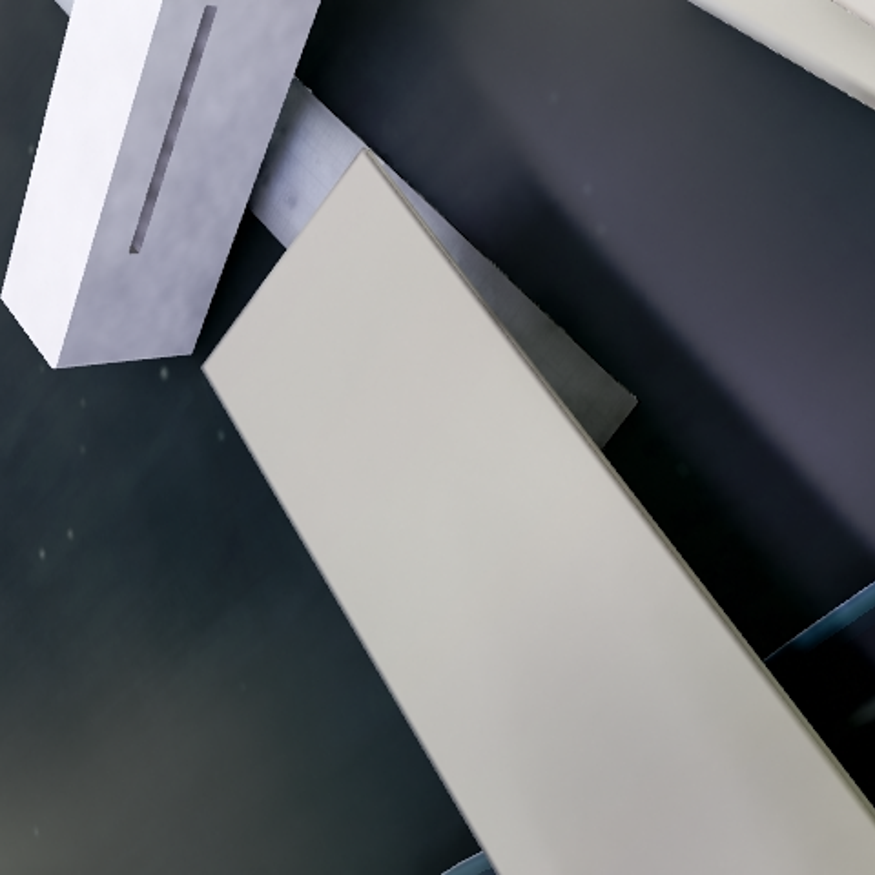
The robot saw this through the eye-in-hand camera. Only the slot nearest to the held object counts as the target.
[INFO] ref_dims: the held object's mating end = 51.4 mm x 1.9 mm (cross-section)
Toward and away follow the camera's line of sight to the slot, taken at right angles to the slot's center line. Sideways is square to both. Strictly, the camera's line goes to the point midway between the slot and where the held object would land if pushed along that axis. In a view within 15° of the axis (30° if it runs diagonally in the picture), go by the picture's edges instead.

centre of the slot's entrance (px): (170, 137)
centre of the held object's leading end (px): (281, 263)
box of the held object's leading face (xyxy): [199, 146, 370, 367]
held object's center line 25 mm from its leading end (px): (348, 364)
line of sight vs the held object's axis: 51 degrees
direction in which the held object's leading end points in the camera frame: [-0.51, -0.73, 0.46]
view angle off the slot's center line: 44 degrees
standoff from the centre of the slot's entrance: 36.3 mm
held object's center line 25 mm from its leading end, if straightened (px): (363, 352)
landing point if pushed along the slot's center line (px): (176, 150)
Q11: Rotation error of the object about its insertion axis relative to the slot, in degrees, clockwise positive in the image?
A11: +13
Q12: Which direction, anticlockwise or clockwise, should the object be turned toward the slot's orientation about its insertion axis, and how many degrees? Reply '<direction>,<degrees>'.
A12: anticlockwise,13
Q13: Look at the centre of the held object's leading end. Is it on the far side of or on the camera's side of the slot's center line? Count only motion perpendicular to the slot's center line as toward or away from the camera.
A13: far side
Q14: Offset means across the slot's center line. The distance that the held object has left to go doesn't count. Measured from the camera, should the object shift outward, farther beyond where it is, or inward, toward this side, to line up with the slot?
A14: Inward
